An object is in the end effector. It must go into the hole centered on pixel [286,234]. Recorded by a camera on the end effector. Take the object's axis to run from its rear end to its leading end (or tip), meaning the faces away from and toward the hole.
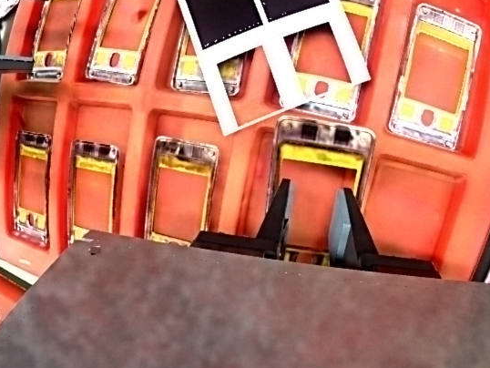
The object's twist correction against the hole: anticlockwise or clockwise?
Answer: The twist correction is clockwise.
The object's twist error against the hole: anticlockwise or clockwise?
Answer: The twist error is anticlockwise.
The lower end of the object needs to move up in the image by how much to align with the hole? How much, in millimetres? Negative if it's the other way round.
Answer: -21.8
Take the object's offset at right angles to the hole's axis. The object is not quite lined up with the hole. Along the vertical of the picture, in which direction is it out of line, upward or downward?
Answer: Upward
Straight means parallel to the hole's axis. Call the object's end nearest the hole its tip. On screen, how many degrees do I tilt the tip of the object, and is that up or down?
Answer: 11°, down
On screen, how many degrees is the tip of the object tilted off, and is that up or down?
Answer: 11°, up
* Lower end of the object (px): (312, 210)
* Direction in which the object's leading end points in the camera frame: [-0.01, -0.42, 0.91]
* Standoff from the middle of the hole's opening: 29.4 mm
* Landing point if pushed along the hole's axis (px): (312, 200)
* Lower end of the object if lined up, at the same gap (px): (281, 249)
